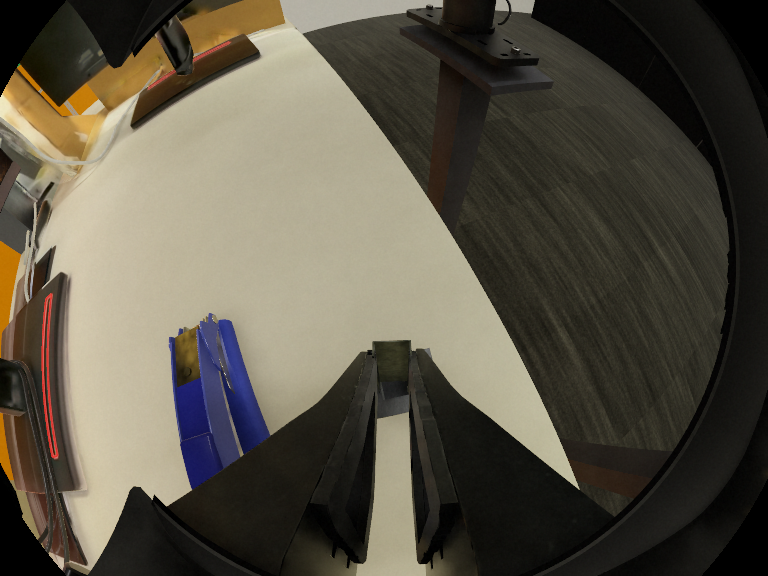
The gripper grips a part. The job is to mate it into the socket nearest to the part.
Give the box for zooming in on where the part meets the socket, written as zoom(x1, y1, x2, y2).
zoom(340, 330, 450, 440)
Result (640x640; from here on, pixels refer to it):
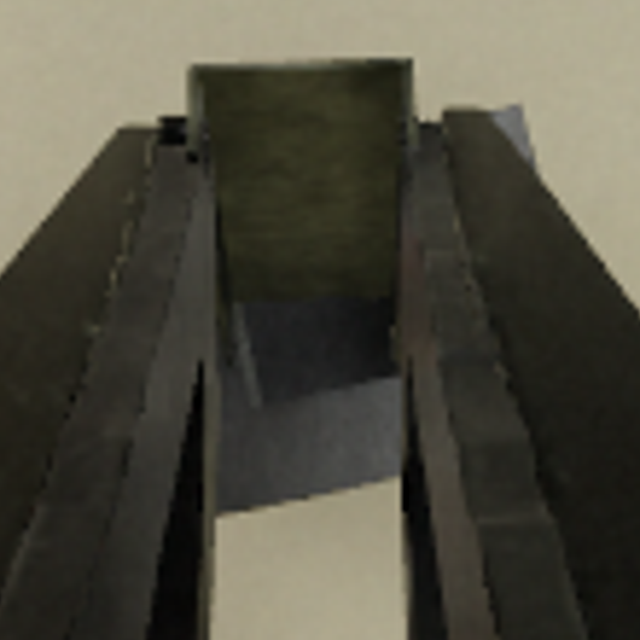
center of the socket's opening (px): (343, 325)
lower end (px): (313, 329)
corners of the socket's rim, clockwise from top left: (225, 288), (434, 241), (462, 360), (251, 407)
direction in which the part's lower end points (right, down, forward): [0.05, 0.64, 0.77]
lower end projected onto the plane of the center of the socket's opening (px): (314, 332)
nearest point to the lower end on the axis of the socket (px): (344, 322)

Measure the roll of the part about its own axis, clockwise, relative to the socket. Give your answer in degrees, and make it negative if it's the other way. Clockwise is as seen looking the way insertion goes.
10.9

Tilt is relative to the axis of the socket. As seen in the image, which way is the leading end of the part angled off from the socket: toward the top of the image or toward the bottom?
bottom

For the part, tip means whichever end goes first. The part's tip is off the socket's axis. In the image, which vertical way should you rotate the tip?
Up

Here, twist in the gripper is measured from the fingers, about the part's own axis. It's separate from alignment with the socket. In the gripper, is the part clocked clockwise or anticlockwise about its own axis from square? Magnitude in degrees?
1.2° anticlockwise

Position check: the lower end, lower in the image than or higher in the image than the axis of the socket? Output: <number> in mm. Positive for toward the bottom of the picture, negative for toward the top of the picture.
0

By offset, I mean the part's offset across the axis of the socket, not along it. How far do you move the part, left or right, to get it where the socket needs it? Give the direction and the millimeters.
2 mm right

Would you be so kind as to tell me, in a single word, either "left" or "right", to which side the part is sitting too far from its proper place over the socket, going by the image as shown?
left
